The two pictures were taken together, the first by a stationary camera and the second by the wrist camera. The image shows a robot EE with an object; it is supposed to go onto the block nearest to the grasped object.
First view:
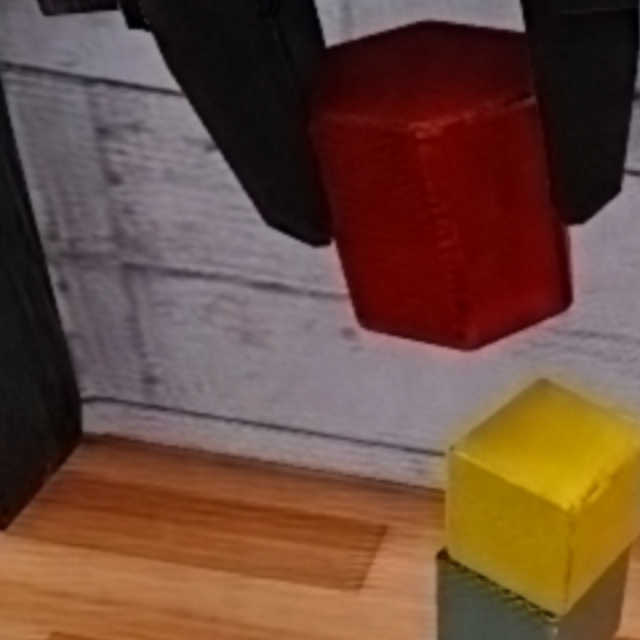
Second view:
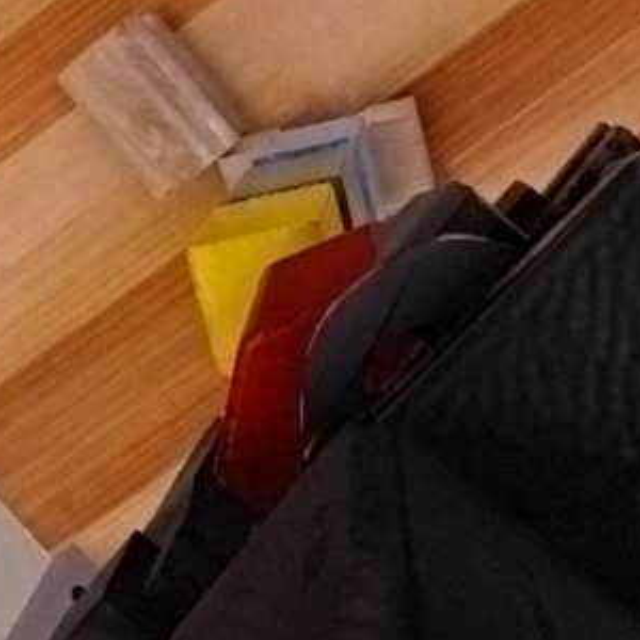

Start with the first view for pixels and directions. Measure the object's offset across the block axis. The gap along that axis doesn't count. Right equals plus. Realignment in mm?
17.2 mm
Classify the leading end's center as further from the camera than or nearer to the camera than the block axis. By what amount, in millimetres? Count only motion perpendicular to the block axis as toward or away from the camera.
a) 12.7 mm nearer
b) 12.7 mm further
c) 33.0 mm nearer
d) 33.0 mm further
b
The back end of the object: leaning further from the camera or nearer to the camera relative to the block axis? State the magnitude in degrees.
1 degree nearer
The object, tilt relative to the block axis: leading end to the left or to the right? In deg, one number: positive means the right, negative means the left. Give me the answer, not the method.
+10
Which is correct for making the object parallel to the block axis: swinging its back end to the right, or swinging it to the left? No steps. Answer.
Right
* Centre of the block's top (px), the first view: [555, 436]
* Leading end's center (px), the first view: [468, 286]
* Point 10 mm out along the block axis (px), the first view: [558, 394]
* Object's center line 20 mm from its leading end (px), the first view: [448, 186]
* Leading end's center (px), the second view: [359, 336]
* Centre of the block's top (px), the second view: [266, 302]
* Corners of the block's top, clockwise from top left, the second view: [182, 250], [316, 221], [349, 353], [218, 381]
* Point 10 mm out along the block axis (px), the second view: [257, 323]
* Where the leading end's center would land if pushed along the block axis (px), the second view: [368, 283]
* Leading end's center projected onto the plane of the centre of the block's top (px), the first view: [466, 390]
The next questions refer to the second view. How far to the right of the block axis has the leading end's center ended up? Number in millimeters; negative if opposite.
+19.0
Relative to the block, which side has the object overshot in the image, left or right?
Right
